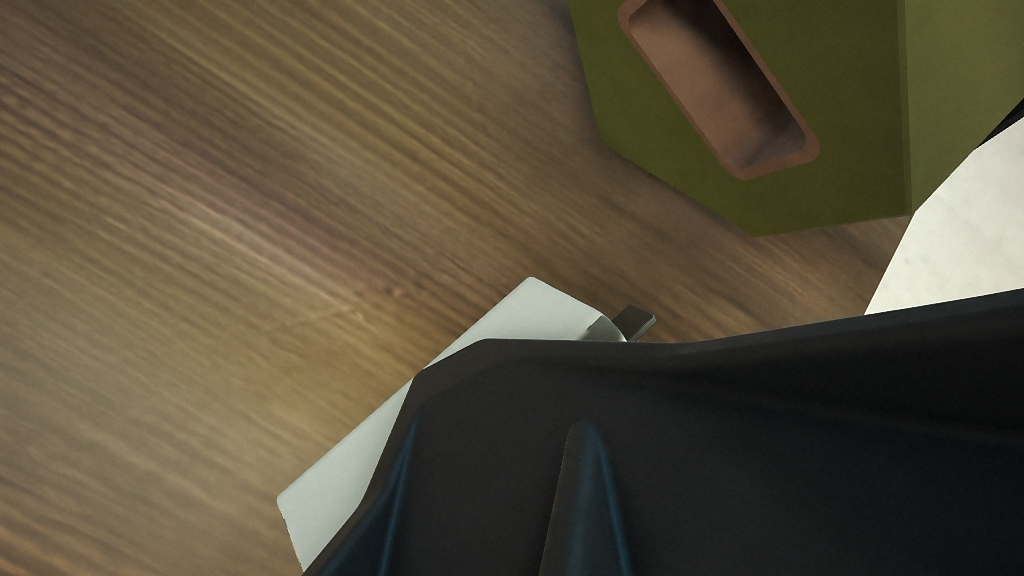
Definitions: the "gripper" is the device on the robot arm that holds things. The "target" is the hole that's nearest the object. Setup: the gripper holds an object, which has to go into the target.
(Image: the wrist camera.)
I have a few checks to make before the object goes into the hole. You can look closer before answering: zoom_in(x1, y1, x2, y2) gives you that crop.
zoom_in(454, 0, 1024, 570)
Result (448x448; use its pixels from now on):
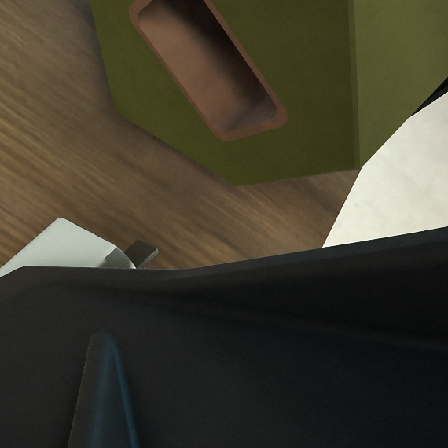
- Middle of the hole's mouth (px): (202, 62)
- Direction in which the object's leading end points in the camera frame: [0.74, -0.65, 0.20]
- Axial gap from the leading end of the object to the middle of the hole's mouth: 49.4 mm
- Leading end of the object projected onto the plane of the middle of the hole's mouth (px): (315, 116)
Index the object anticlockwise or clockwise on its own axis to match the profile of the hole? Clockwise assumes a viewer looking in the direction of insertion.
Anticlockwise
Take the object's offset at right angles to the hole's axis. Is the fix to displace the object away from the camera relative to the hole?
Yes
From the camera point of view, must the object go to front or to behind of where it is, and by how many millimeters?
To behind, 14.2 mm
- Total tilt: 1°
